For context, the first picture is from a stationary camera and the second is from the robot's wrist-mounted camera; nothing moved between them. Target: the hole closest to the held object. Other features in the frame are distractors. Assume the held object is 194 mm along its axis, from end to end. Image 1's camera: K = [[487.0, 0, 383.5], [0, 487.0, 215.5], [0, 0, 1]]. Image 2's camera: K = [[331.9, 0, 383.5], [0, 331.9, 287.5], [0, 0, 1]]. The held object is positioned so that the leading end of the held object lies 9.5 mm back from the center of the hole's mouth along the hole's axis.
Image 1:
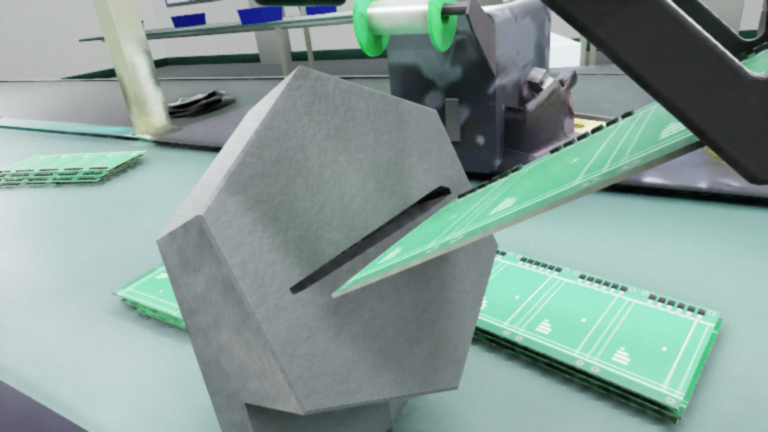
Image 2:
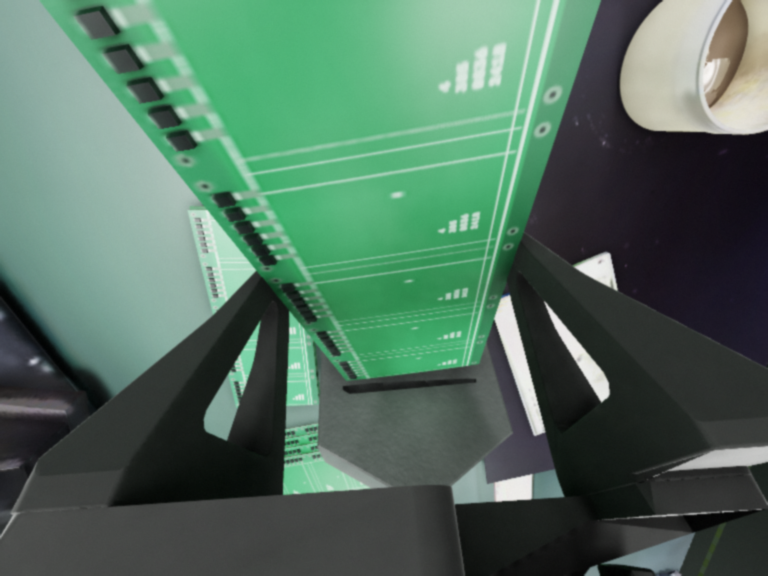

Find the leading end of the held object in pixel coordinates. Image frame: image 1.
[405, 238]
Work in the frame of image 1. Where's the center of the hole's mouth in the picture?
[383, 233]
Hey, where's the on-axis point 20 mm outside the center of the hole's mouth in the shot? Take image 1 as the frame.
[422, 222]
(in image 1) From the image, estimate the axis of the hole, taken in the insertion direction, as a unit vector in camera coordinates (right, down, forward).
[-0.62, 0.20, 0.76]
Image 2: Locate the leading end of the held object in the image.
[411, 371]
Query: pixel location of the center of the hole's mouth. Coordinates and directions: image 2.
[410, 384]
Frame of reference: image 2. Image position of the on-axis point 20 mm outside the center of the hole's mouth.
[414, 370]
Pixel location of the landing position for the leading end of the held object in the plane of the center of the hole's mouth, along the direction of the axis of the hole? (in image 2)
[410, 378]
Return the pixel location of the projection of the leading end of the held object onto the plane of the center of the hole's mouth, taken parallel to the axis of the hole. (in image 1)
[387, 243]
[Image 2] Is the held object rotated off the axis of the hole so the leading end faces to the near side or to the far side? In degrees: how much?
9° to the far side
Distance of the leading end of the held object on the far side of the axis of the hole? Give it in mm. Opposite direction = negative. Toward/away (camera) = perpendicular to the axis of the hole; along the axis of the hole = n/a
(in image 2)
3.6
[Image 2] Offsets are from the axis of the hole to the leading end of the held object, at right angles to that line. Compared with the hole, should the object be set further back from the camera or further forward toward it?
Further forward
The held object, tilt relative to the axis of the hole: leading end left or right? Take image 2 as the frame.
right
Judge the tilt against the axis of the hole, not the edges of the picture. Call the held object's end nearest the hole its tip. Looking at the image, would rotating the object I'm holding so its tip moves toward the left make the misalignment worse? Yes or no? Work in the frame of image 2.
No
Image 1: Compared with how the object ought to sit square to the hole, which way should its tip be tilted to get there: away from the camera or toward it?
Away from the camera
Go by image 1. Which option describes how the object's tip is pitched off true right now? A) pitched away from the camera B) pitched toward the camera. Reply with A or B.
B
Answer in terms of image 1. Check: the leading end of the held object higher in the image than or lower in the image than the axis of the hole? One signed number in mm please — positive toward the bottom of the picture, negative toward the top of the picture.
3.7
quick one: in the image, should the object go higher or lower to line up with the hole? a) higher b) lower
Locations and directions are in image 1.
a
